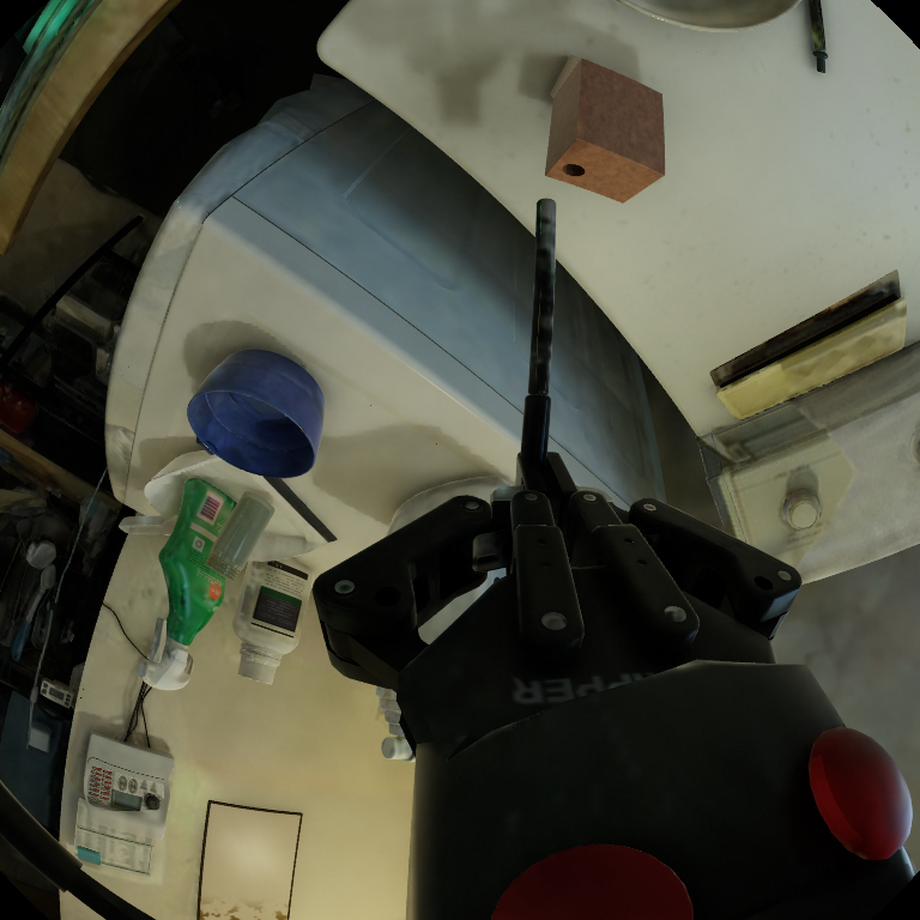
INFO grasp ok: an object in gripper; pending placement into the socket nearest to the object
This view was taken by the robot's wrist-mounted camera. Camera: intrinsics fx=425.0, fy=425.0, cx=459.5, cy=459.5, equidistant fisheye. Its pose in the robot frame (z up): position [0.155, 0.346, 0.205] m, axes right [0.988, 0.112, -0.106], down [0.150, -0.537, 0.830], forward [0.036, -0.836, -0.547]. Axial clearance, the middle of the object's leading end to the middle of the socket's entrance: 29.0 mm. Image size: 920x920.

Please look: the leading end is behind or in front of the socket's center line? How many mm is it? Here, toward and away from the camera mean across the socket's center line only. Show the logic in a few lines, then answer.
Leading end at (546, 201), socket at (573, 170)
Gap along the axis ≈ 29.0 mm
Pushed straight in, it lands at (552, 148)
Its miss has a component of 18.3 px toward the viewer
Scale that way ≈ 1.14 px/mm
Offset = 18.3 / 1.14 = 16.1 mm
Answer: 16.1 mm in front

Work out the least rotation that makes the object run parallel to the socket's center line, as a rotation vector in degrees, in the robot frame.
[1, -4, -3]

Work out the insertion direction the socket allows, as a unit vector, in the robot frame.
[0.00, 0.65, -0.76]

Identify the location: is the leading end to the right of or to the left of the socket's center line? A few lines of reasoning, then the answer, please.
Leading end at (546, 201), socket at (573, 170)
Gap along the axis ≈ 29.0 mm
Pushed straight in, it lands at (552, 148)
Its miss has a component of 23.2 px to the left
Scale that way ≈ 2.19 px/mm
Offset = 23.2 / 2.19 = 10.6 mm
Answer: Left
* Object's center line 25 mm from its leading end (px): (545, 253)
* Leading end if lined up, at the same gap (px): (568, 220)
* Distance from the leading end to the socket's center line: 19.1 mm
